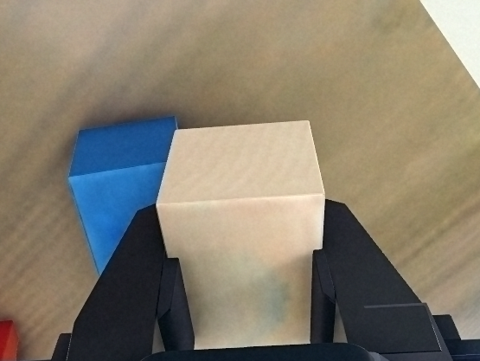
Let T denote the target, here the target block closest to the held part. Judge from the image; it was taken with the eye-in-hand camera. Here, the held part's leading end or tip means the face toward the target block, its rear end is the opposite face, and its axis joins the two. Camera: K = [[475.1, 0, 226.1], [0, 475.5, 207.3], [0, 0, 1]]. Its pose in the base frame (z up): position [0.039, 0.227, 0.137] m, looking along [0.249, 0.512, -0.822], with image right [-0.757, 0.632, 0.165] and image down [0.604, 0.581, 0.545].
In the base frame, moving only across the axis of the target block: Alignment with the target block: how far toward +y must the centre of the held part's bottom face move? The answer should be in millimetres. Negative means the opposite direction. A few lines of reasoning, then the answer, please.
Move to the right ≈ -28.9 mm, along [-0.83, 0.56, 0.00]
Move away from the viewer ≈ 10.7 mm, along [0.56, 0.83, 0.00]
y: -28.9 × 0.56 + 10.7 × 0.83 = -7.3 mm
=> -7.3
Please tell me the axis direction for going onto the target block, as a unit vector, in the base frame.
[0.00, 0.00, -1.00]
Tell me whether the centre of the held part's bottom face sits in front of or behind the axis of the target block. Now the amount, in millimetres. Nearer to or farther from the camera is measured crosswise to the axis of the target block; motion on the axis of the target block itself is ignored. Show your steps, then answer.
Leading end at (249, 229), target block at (146, 257)
Gap along the axis ≈ 9.6 mm
Pushed straight on, it lands at (242, 209)
Its miss has a component of 30.2 px toward the viewer
Scale that way ≈ 2.84 px/mm
Offset = 30.2 / 2.84 = 10.6 mm
=> 10.6 mm in front
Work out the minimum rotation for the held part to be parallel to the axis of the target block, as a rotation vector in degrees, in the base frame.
[-4, -11, 0]
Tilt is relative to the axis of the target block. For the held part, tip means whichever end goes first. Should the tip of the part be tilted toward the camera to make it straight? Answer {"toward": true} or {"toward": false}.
{"toward": false}
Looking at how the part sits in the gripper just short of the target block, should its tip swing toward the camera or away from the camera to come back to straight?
Its tip should swing 3° away from the camera.
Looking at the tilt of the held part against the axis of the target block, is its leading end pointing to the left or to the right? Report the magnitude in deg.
11 degrees right
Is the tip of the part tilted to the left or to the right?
The tip is tilted to the right.
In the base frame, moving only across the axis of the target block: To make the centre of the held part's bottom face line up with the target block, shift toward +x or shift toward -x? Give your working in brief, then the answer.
Move to the right ≈ -28.9 mm, along [-0.83, 0.56, 0.00]
Move away from the viewer ≈ 10.7 mm, along [0.56, 0.83, 0.00]
x: -28.9 × -0.83 + 10.7 × 0.56 = 30.0 mm
=> +x
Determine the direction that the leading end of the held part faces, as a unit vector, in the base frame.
[-0.18, 0.07, -0.98]
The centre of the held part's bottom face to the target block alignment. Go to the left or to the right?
left
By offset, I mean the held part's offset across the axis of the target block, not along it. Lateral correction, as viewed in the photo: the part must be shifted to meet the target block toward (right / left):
Left
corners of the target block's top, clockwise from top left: (65, 176), (184, 158), (209, 319), (116, 336)
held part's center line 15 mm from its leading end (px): (250, 270)
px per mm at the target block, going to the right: 3.5
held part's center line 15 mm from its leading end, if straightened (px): (262, 266)
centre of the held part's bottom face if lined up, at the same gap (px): (147, 280)
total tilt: 11 degrees
